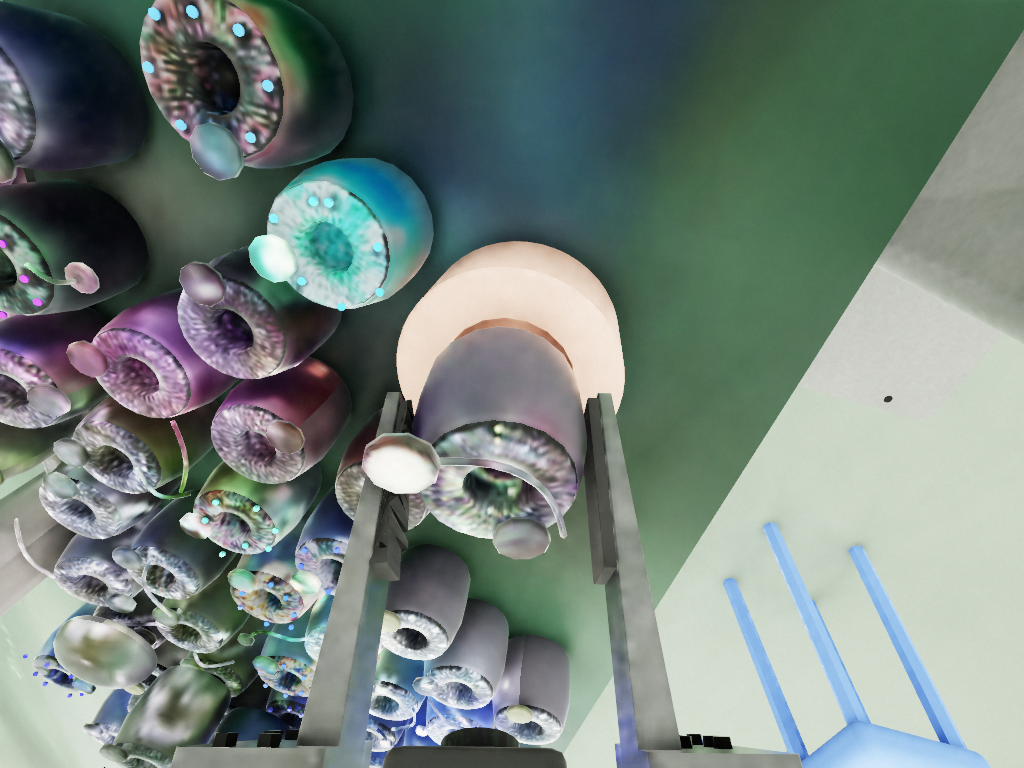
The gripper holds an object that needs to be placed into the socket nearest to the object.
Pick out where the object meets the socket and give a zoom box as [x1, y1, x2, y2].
[320, 270, 680, 630]
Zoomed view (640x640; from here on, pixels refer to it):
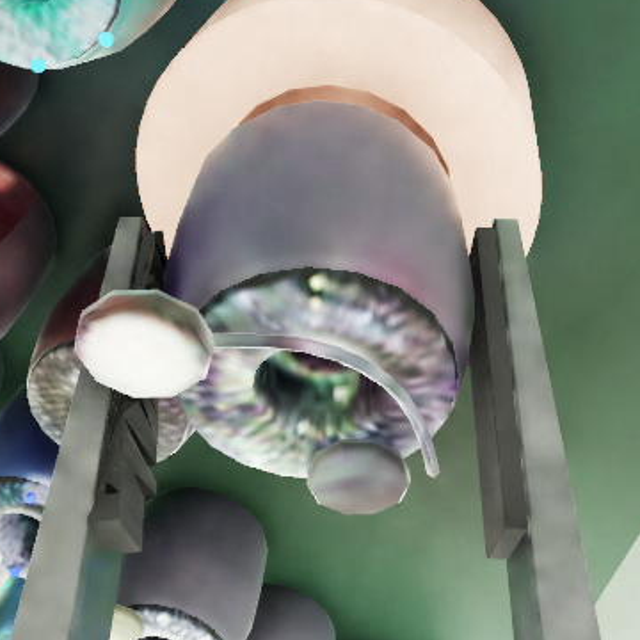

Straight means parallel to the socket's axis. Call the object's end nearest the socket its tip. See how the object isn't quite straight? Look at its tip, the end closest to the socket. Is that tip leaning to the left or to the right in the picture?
Left

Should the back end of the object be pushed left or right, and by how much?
Left, 8°

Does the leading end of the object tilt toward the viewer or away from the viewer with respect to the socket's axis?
toward

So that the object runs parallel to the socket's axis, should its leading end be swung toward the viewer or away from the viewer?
away

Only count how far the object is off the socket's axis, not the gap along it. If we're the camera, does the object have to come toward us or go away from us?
away from us

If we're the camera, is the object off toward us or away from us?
toward us

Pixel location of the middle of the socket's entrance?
[332, 197]

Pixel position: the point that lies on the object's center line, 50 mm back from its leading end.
[314, 407]

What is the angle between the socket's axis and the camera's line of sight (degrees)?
30°

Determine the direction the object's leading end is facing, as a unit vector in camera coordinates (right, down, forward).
[0.01, -0.57, 0.82]

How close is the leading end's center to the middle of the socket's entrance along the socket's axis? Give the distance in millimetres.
21.4 mm

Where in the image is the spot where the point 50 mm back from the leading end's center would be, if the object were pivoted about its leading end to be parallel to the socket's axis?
[269, 382]

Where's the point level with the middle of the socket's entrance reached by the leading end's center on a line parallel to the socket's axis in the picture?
[338, 159]
